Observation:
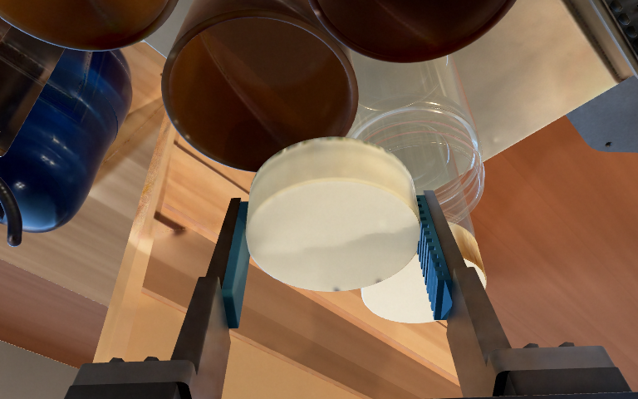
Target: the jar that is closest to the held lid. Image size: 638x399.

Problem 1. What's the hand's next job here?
Move the held lid 32 mm to the right and 18 mm further from the camera. Then push it straight on.
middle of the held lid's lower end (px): (331, 199)
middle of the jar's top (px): (415, 193)
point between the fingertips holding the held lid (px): (332, 214)
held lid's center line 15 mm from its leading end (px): (333, 230)
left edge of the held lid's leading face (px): (251, 209)
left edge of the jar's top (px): (347, 202)
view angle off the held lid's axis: 46 deg
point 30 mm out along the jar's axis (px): (426, 252)
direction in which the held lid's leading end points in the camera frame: [-0.02, -0.72, 0.69]
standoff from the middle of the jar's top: 15 mm
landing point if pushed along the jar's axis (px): (330, 172)
